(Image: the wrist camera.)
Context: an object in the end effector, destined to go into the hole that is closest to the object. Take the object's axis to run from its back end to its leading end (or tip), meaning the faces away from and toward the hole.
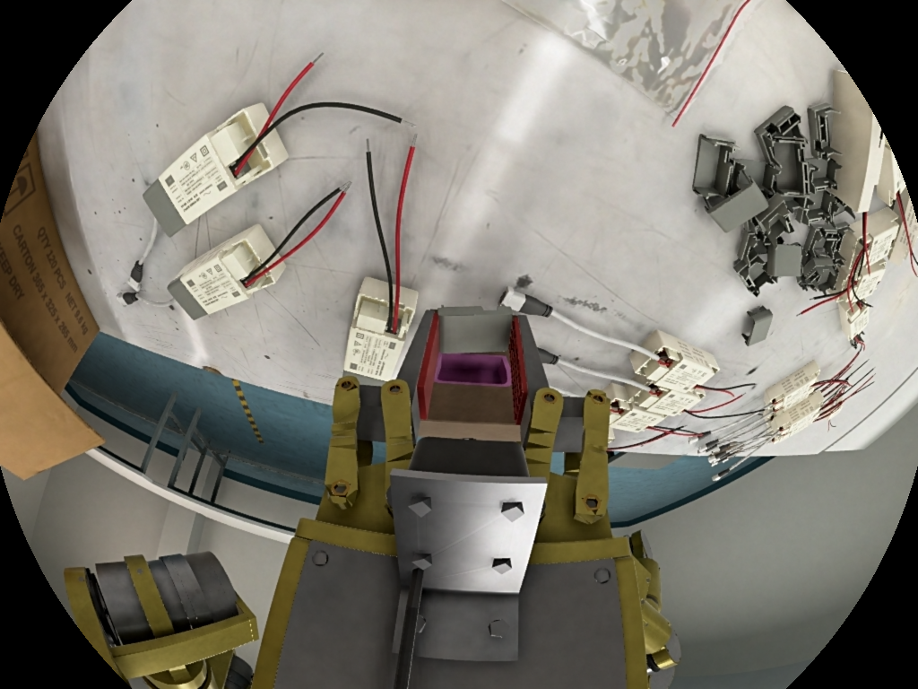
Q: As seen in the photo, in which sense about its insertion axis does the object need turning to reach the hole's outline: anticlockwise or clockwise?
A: clockwise
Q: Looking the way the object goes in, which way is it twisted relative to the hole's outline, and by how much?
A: Counterclockwise, 5°
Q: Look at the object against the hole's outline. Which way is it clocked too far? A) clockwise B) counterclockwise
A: B
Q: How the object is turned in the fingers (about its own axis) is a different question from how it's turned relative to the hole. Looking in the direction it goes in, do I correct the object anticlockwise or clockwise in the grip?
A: clockwise
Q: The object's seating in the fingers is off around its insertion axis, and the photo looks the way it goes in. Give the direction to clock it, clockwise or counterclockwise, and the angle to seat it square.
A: clockwise, 8°
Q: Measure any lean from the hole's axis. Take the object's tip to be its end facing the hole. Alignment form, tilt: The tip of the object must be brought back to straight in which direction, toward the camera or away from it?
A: The tip must be brought back 11° away from the camera.
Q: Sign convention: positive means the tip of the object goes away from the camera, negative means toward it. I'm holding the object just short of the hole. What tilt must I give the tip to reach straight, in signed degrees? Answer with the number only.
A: 11
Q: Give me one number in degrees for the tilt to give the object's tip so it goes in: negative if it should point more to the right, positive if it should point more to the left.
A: +5°
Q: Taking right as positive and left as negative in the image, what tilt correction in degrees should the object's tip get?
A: -5°
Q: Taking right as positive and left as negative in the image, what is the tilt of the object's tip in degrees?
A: 5°
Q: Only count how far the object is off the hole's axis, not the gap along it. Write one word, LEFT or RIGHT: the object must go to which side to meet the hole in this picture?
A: RIGHT
